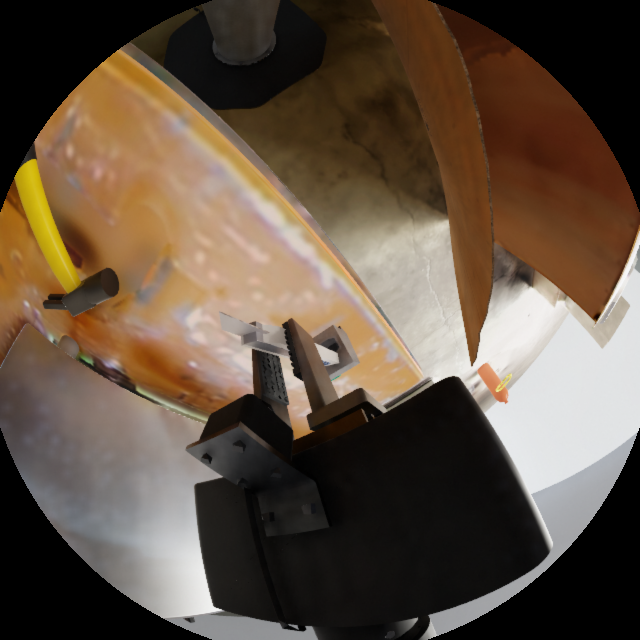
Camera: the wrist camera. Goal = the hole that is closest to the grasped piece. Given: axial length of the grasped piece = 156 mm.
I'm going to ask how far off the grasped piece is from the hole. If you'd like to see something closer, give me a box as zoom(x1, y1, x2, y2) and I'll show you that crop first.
zoom(280, 310, 380, 410)
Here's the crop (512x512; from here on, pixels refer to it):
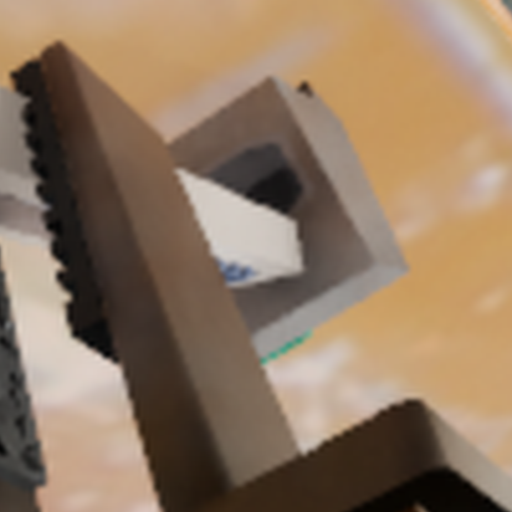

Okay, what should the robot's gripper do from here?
Tilt the grasped piece's tail end 2.6° down in the image, pivoting on its leading end. Move the grasped piece 11.6 mm up in the image and 5.0 mm away from the camera. Then slide it straight in.

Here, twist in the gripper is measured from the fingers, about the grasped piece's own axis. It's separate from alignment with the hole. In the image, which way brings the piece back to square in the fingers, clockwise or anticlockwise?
anticlockwise
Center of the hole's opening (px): (246, 194)
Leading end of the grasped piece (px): (253, 256)
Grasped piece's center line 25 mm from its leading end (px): (206, 241)
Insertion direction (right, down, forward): [0.40, 0.23, 0.89]

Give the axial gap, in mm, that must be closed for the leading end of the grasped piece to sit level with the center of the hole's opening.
Can't tell exactly from this far: about 0 to 22 mm. A closer look would settle it.
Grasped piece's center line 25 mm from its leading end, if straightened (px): (201, 246)
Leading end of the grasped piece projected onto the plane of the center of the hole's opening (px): (255, 257)
